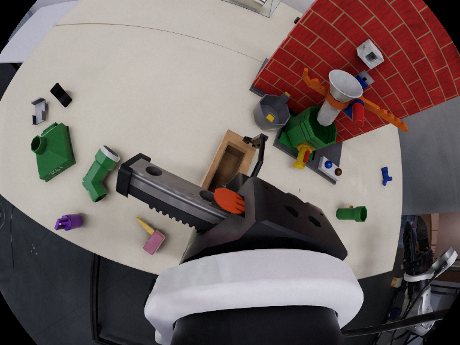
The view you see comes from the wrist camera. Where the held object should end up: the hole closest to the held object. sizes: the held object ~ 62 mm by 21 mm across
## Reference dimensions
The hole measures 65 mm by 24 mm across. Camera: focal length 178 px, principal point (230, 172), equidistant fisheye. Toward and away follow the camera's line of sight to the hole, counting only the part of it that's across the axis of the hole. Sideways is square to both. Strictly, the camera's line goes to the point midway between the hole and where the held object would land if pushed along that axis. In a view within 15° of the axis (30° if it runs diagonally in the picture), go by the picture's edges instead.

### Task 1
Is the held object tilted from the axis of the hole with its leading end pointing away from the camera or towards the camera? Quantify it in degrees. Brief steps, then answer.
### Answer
Leading end at (239, 166)
50 mm back along its center line: (248, 167)
If it were straight, that would be at (258, 155)
The difference has a component of 13.9 px towards the camera
At about 1.03 px/mm, that's 13.9 / 1.03 = 13.5 mm
Its rear end leans asin(13.5 / 50) = 16° that way, so its leading end points away from the camera
So: Away, 16°
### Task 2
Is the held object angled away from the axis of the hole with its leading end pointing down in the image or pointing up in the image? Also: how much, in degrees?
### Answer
Up, 5°
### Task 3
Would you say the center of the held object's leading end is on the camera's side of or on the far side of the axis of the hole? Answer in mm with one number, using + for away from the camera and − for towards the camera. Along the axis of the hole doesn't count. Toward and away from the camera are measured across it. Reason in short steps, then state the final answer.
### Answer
Leading end at (239, 166), hole at (226, 172)
Gap along the axis ≈ 14.1 mm
Pushed straight in, it lands at (235, 168)
Its miss has a component of 9.7 px away from the camera
Scale that way ≈ 0.79 px/mm
Offset = 9.7 / 0.79 = 12.3 mm
So: 12.3
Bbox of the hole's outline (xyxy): [206, 144, 244, 201]
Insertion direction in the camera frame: [-0.29, 0.15, 0.95]
